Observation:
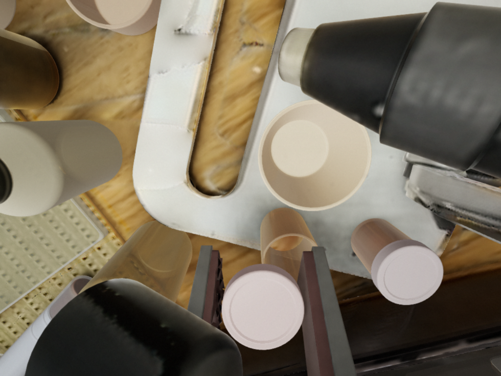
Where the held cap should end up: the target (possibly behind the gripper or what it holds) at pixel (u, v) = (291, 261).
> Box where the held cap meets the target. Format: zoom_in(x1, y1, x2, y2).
zoom_in(190, 156, 410, 376)
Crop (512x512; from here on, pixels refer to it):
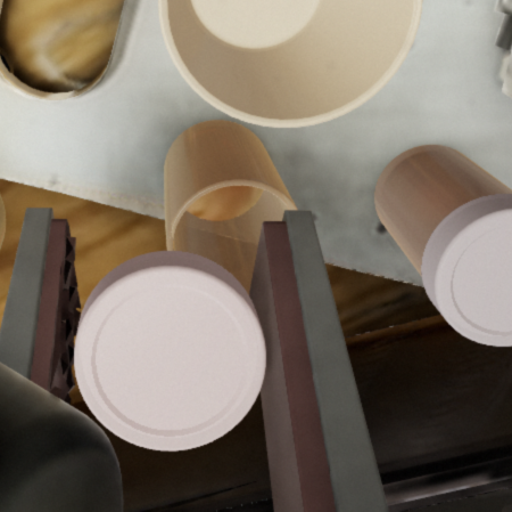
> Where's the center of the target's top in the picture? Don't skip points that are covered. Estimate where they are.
(236, 245)
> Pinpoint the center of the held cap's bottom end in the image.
(168, 339)
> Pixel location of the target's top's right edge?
(306, 233)
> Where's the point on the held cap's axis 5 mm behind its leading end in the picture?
(169, 358)
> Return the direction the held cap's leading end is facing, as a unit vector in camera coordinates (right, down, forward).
[0.02, -0.08, 1.00]
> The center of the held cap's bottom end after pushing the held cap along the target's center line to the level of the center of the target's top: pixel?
(163, 267)
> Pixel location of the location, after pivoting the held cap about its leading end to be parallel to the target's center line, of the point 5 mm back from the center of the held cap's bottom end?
(170, 364)
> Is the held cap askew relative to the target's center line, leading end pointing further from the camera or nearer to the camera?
further
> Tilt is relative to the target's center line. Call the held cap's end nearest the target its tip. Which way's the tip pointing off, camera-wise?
Away from the camera.
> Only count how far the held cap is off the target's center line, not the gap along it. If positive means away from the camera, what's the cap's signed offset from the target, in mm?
+1.7 mm
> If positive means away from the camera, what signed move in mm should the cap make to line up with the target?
-1.7 mm
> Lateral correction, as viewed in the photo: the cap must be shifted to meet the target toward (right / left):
Right
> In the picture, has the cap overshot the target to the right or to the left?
It has overshot to the left.
